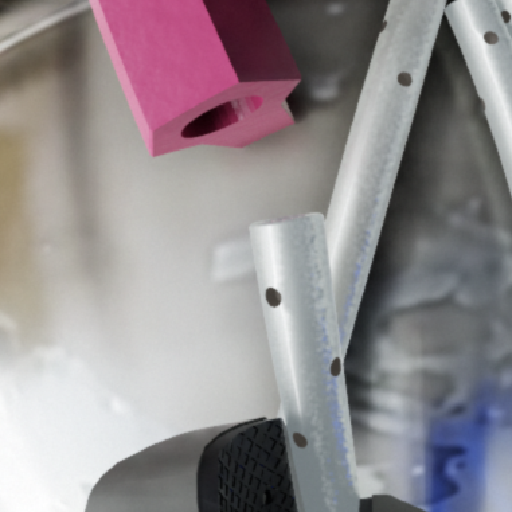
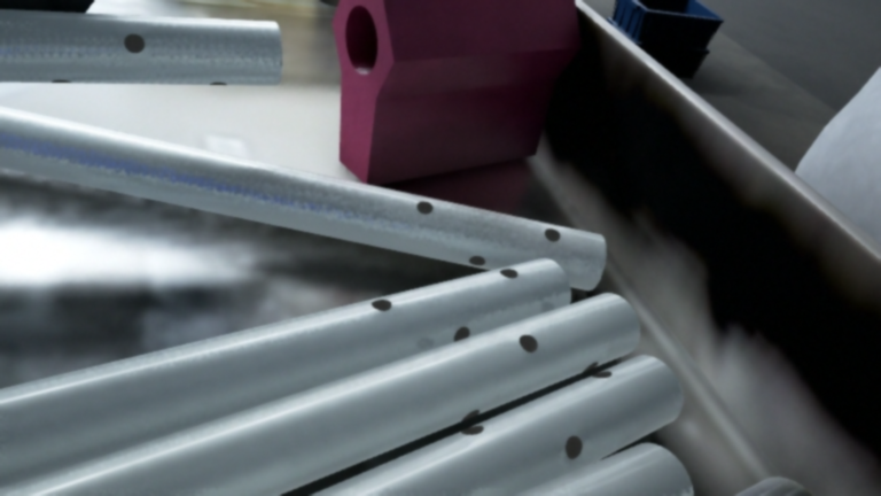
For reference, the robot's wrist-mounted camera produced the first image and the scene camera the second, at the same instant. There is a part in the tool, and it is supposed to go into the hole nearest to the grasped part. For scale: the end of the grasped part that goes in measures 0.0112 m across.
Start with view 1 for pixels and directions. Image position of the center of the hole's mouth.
x=222, y=117
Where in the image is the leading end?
x=285, y=217
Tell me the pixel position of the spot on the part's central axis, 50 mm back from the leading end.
x=329, y=488
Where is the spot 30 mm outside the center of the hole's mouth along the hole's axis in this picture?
x=302, y=295
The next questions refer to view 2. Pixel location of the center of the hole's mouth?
x=361, y=40
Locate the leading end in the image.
x=278, y=54
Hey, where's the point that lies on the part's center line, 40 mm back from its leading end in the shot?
x=25, y=46
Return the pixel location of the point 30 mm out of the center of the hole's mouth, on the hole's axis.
x=208, y=49
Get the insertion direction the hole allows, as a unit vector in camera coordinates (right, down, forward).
[0.82, -0.21, 0.53]
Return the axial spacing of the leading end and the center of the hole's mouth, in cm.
1.81 cm
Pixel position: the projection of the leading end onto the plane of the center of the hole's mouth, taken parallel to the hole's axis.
x=366, y=48
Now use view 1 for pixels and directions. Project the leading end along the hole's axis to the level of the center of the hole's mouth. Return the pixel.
x=238, y=110
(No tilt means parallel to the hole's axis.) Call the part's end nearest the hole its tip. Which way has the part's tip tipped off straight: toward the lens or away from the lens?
Toward the lens, by 3°.
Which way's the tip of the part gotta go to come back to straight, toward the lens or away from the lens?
Away
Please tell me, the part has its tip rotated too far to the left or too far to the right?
Too far to the right.
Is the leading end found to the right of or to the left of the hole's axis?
right
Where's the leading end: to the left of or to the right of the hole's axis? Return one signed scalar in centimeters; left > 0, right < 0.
-0.25
